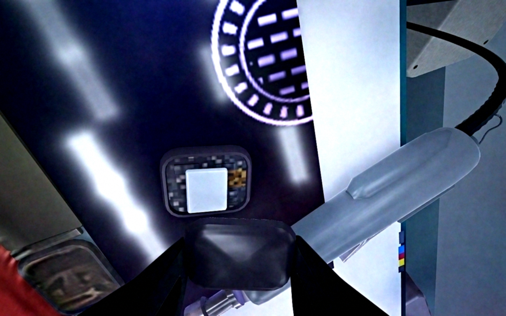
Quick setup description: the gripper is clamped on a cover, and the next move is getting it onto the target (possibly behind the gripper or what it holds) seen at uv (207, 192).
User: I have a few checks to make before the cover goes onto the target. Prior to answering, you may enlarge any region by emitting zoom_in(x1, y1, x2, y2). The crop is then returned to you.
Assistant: zoom_in(160, 110, 350, 300)
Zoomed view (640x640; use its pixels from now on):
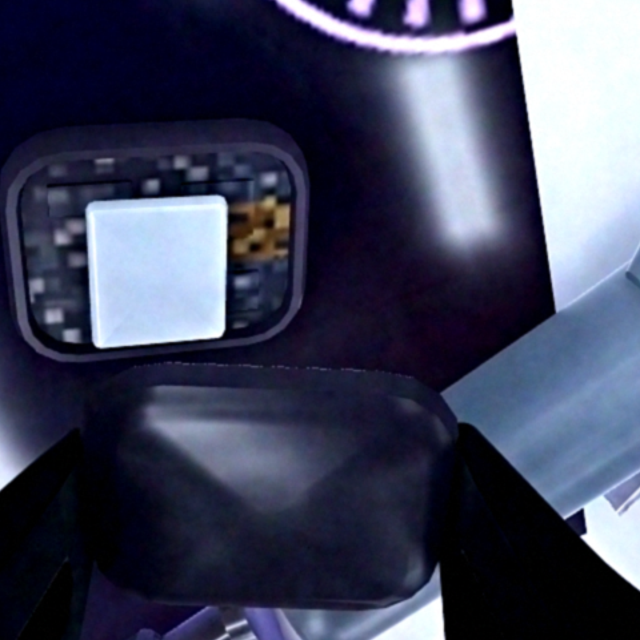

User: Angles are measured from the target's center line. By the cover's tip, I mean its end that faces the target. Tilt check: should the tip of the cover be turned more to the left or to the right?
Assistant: left

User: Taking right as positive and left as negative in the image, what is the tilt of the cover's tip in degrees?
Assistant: 13.2°

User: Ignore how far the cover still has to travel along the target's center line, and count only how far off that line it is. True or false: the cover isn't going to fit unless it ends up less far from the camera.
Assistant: True

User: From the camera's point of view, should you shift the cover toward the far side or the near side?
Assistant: The near side

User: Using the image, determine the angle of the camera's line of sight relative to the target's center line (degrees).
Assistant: 32.0

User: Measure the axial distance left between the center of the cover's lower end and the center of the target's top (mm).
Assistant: 35

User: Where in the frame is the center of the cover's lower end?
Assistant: (269, 484)

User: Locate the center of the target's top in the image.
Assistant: (159, 278)

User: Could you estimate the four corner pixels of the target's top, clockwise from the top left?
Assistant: (84, 209), (229, 201), (226, 340), (91, 352)

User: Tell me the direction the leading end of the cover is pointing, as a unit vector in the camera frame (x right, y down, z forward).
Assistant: [0.00, -0.43, 0.90]
